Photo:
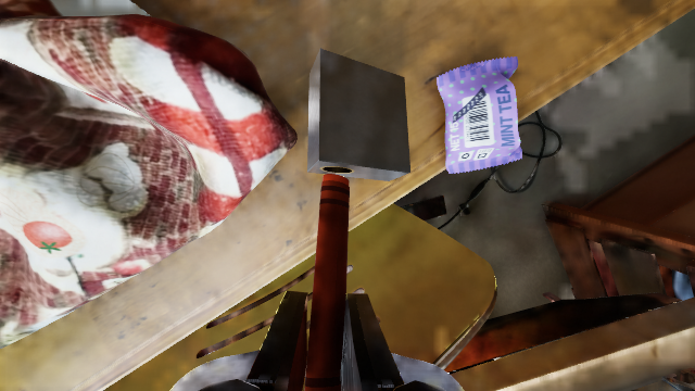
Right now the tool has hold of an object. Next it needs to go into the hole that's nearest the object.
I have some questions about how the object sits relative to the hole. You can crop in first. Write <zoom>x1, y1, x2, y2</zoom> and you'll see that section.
<zoom>230, 130, 390, 290</zoom>
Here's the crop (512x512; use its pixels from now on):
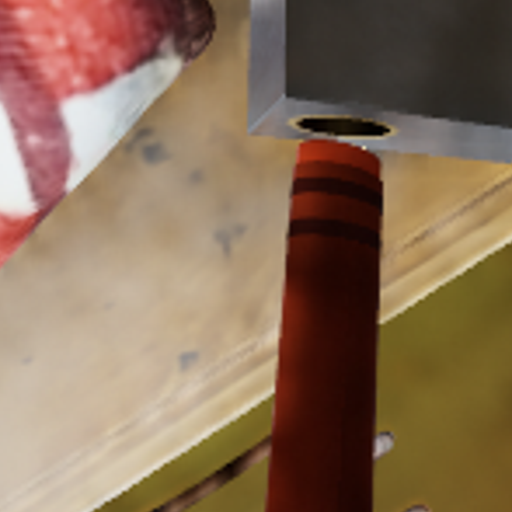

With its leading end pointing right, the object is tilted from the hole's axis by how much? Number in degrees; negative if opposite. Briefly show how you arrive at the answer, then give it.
Leading end at (340, 152)
30 mm back along its center line: (326, 396)
If it were straight, that would be at (341, 399)
The difference has a component of 13.8 px left
At about 8.8 px/mm, that's 13.8 / 8.8 = 1.6 mm
Its rear end leans asin(1.6 / 30) = 3° that way, so its leading end points right
=> 3

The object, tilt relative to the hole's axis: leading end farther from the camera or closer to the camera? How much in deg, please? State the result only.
11 degrees farther

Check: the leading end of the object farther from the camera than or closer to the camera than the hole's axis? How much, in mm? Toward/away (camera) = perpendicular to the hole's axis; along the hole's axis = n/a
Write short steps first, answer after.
Leading end at (340, 152), hole at (344, 127)
Gap along the axis ≈ 4.2 mm
Pushed straight in, it lands at (340, 120)
Its miss has a component of 7.2 px closer to the camera
Scale that way ≈ 2.35 px/mm
Offset = 7.2 / 2.35 = 3.1 mm
=> 3.1 mm closer

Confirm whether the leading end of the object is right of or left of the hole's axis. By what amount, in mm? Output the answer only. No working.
0.5 mm left
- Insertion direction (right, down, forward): [-0.01, -0.98, 0.19]
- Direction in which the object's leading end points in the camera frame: [0.03, -0.92, 0.38]
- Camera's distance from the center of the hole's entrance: 9.7 cm
